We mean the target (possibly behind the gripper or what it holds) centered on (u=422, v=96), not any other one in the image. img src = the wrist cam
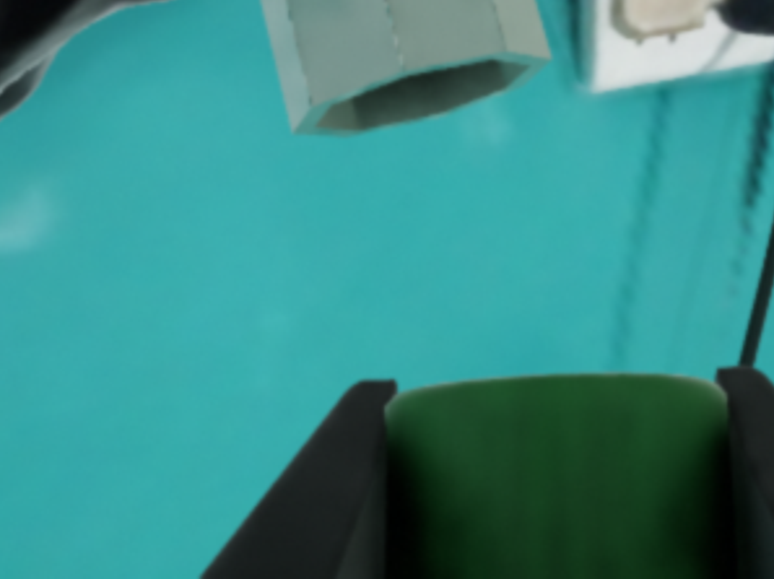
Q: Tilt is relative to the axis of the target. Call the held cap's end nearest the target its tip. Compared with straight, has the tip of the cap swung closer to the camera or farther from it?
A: farther

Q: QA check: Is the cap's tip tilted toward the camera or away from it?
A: The tip is tilted 4° away from the camera.

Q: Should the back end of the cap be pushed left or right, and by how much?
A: Right, 14°

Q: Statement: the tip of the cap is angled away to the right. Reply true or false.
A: true

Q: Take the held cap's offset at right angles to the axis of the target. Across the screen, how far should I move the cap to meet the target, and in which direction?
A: 3.6 mm to the left

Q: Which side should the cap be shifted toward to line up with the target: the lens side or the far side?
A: the lens side

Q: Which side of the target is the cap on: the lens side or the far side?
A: the far side

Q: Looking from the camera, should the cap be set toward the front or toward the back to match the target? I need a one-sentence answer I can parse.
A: It should be set toward the front.
